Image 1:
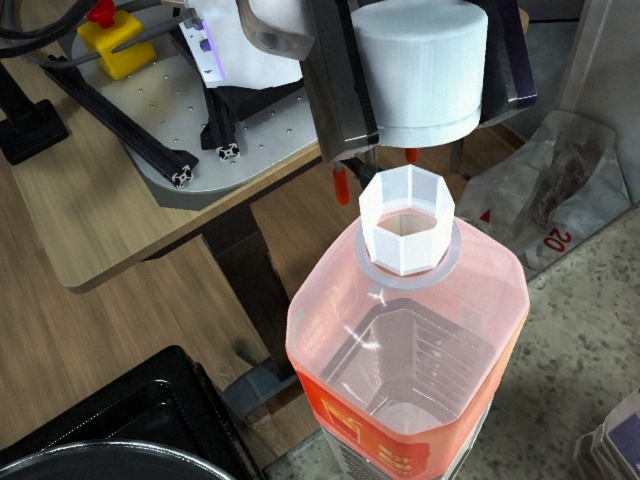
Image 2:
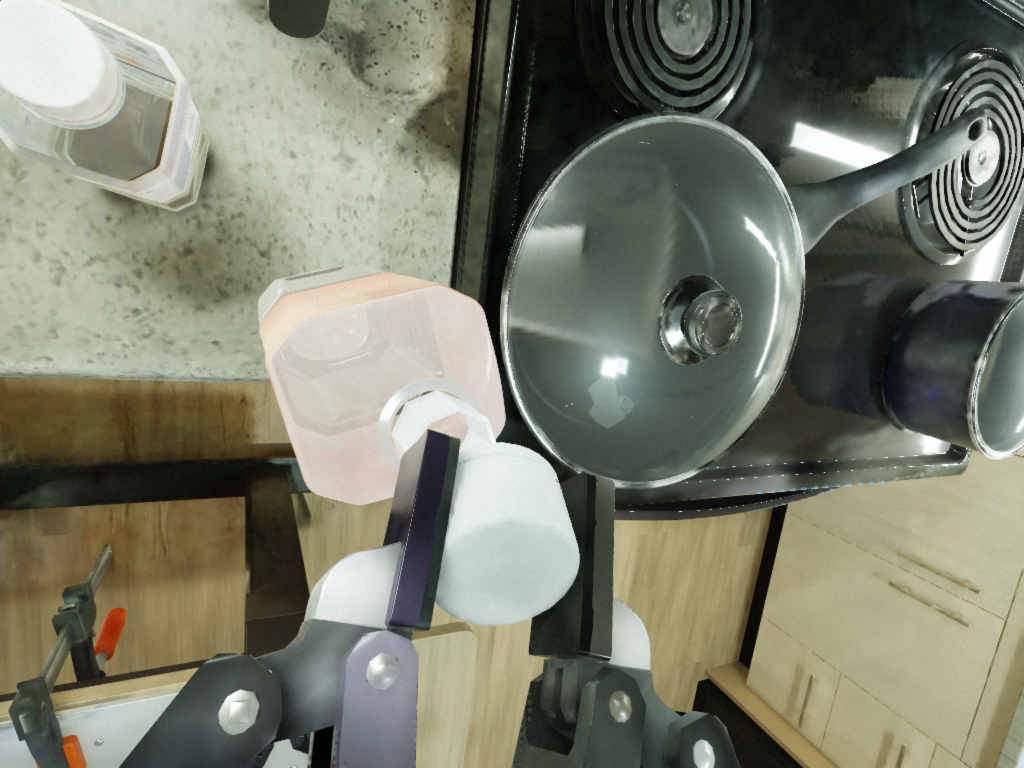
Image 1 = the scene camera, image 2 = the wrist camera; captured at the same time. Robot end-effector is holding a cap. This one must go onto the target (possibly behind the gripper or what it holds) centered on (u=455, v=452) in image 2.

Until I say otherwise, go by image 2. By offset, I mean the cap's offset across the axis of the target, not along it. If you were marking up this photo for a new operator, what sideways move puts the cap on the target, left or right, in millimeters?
Right, 2.0 mm

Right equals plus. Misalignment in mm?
-2.0 mm

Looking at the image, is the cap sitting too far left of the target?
Yes

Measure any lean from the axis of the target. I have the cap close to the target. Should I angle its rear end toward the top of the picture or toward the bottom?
Top

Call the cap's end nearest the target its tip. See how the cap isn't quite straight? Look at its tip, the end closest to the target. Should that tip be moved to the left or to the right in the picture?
Left

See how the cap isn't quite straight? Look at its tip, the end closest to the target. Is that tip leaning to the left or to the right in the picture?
Right

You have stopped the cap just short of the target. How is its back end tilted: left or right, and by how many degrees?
Left, 15.5°
